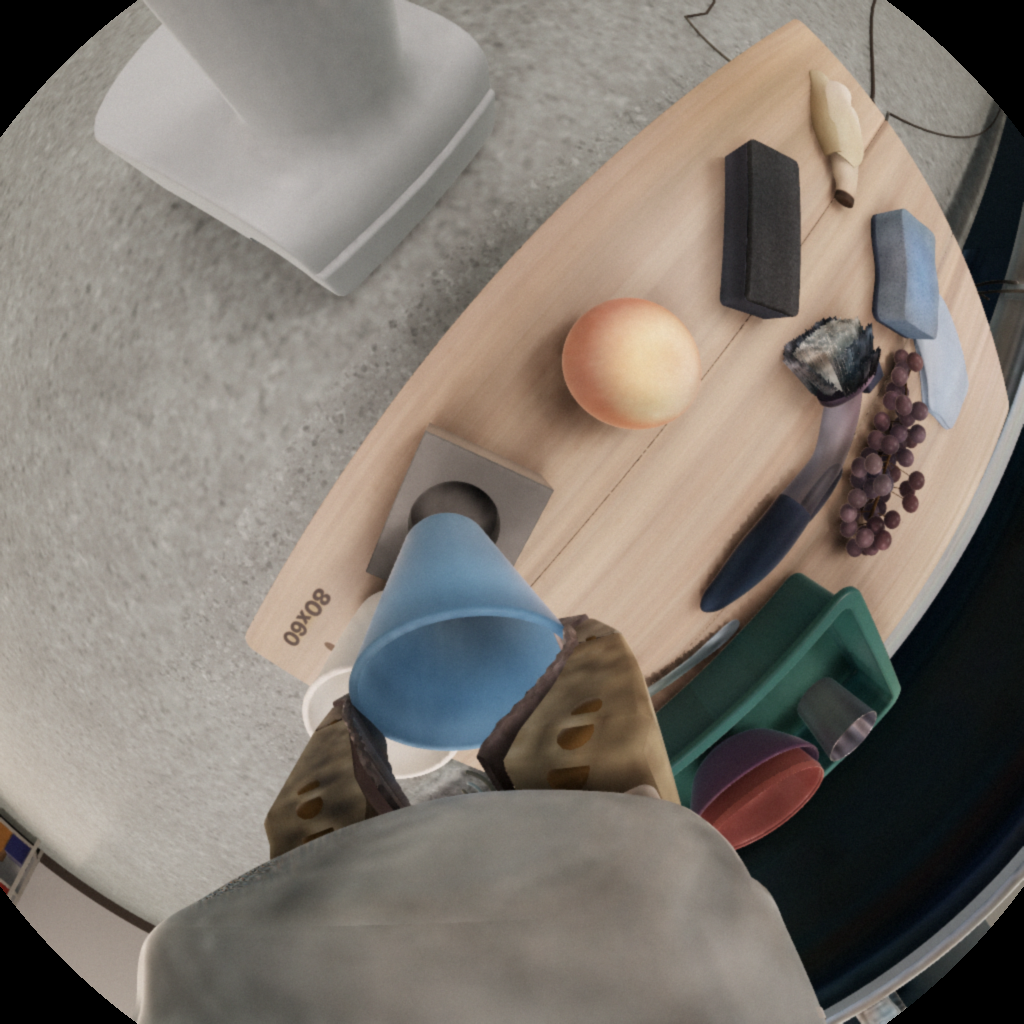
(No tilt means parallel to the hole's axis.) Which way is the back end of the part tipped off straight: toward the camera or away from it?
The back end is tipped away from the camera.

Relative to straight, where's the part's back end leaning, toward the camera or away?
It's leaning away from the camera.

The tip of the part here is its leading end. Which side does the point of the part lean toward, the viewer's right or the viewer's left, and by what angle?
The viewer's left, 6°

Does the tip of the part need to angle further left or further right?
Further right

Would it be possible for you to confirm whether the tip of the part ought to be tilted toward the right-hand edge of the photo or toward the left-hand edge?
It ought to be tilted toward the right-hand edge.

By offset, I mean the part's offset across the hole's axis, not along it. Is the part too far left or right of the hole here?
left

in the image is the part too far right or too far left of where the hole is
too far left

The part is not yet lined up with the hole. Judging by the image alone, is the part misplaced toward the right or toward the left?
Toward the left

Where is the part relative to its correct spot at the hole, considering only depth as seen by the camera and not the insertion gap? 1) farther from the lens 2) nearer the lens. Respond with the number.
1
